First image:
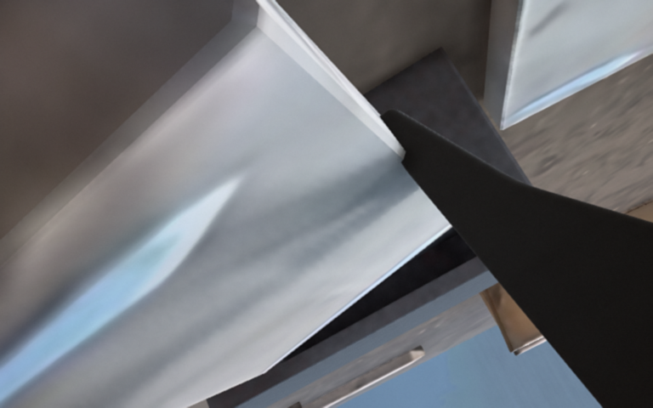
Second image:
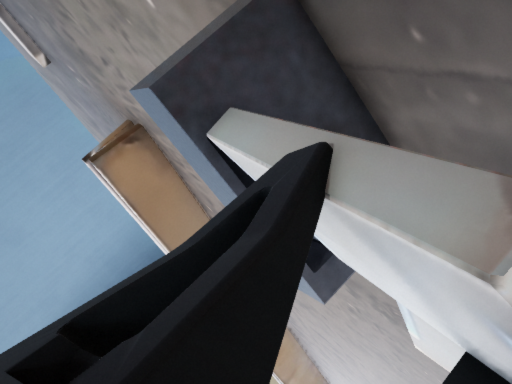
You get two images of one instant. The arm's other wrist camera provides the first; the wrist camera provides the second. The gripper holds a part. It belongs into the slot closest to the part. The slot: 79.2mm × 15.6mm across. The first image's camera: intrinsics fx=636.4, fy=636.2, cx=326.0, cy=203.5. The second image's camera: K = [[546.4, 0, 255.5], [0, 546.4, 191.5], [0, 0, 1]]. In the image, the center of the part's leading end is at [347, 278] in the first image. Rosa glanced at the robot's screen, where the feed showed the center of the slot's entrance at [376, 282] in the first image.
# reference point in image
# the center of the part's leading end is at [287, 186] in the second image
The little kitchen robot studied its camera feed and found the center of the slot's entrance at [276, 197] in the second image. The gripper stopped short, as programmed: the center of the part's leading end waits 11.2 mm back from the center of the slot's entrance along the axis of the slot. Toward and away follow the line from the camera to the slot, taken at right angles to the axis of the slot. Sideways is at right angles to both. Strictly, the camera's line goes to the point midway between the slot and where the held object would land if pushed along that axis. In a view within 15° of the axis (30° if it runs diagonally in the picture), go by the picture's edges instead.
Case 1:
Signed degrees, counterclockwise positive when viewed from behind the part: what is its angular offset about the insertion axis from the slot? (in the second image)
+8.2

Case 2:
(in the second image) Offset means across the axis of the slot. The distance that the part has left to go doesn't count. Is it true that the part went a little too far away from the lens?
No

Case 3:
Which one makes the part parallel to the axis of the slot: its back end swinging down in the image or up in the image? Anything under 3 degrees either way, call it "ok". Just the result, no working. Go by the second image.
Up

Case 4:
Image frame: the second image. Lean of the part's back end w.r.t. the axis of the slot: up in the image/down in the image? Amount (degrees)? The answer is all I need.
5.7 degrees down

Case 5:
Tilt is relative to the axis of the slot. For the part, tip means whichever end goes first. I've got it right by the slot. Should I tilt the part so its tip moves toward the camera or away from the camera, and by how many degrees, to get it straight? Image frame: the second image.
Tip toward the camera, 6.7°

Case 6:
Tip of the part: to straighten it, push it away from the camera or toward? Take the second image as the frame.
Toward

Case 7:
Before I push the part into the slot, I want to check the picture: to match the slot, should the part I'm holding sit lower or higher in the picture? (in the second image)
lower

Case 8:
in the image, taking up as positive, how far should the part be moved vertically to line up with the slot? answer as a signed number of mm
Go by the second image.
-5.5 mm
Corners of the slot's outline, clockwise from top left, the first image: [260, 320], [477, 197], [504, 241], [279, 364]
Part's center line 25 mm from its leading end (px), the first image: [322, 280]
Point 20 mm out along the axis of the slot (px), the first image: [359, 274]
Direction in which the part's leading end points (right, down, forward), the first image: [0.29, 0.08, 0.95]
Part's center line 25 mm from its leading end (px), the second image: [311, 199]
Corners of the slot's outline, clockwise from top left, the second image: [205, 137], [234, 111], [338, 249], [314, 273]
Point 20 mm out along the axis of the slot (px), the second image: [300, 204]
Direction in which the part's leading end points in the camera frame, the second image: [-0.29, -0.20, 0.94]
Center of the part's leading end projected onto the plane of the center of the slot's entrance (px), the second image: [274, 183]
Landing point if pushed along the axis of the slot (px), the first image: [357, 282]

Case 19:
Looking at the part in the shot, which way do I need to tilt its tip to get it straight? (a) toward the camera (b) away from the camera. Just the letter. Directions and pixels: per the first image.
a

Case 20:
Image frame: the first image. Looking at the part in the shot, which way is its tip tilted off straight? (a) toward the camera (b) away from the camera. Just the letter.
b
